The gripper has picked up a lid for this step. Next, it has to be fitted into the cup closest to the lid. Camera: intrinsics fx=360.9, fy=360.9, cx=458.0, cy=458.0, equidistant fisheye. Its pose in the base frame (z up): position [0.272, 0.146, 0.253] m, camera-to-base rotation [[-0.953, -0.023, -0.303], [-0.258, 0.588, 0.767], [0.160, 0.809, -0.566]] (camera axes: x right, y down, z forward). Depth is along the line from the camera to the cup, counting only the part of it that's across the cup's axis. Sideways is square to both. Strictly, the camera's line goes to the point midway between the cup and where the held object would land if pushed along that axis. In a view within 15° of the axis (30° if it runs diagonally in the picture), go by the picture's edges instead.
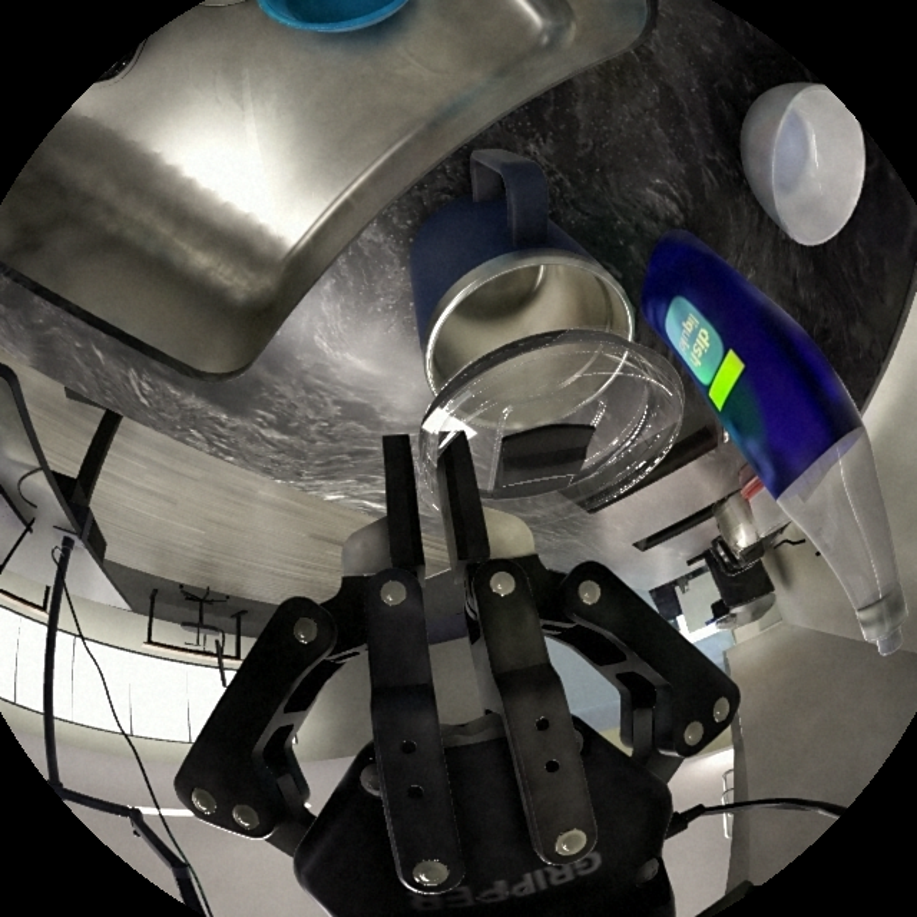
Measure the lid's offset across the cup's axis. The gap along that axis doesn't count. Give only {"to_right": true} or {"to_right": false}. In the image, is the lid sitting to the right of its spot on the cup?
{"to_right": false}

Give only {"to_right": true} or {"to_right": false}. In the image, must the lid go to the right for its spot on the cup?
{"to_right": true}

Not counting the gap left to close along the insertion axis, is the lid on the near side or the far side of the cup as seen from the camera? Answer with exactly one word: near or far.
near

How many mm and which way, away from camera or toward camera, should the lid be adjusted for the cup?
5 mm away from the camera.

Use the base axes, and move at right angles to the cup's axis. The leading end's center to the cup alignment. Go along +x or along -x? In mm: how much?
-x, 9 mm

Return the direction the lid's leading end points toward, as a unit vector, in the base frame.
[0.01, -0.02, -1.00]

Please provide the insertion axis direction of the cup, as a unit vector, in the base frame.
[0.00, 0.00, -1.00]

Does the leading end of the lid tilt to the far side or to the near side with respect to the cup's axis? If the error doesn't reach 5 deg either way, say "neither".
neither

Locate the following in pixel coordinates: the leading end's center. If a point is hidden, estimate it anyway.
(541, 423)

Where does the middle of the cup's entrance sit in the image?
(536, 359)

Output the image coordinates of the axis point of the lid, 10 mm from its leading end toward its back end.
(551, 447)

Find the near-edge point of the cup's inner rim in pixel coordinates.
(498, 276)

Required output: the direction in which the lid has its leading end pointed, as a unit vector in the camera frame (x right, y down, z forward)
[-0.17, -0.82, 0.55]

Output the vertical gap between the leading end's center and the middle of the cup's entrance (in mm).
34 mm

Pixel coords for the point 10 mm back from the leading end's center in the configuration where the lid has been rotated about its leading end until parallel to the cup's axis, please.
(550, 447)

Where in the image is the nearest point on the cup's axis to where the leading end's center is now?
(565, 423)
